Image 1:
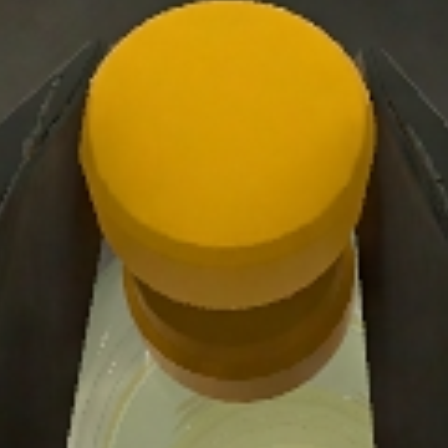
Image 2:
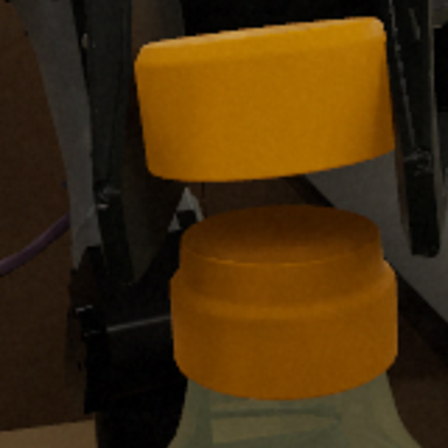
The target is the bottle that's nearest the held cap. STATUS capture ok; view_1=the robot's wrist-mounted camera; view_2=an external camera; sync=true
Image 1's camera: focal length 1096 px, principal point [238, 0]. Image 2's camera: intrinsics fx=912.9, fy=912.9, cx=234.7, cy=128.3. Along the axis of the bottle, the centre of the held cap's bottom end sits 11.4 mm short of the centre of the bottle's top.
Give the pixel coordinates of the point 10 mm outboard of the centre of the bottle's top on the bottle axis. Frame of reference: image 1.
[229, 206]

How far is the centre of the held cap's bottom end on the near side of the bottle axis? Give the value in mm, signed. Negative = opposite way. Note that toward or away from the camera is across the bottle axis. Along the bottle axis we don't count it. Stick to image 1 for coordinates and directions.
-3.3

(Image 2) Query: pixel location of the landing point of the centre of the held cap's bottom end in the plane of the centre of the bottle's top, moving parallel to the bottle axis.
[278, 237]

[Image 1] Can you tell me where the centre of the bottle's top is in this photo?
[234, 240]

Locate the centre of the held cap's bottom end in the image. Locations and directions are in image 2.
[273, 154]

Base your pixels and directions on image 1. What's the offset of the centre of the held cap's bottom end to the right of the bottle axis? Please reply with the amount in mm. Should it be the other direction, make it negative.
+0.5

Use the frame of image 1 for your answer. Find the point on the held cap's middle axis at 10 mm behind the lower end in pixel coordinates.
[227, 139]

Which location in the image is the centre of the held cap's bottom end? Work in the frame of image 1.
[228, 176]

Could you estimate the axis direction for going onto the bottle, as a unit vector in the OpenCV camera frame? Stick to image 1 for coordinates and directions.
[0.07, 0.59, 0.81]

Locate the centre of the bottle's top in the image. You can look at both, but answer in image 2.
[279, 230]

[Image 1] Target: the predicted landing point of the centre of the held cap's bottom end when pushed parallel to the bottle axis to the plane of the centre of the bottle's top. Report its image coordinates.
[235, 216]

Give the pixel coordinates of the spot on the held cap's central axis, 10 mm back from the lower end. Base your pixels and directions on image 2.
[264, 78]

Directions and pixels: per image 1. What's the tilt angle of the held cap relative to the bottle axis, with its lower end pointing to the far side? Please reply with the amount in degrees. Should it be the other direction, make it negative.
+3

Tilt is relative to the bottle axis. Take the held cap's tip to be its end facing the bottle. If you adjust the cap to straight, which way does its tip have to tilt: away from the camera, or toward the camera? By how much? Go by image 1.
Toward the camera, 3 degrees

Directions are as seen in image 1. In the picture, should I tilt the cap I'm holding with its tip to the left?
No

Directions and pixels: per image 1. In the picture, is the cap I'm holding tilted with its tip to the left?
Yes

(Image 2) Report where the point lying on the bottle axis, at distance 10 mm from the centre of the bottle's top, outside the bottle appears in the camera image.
[275, 158]
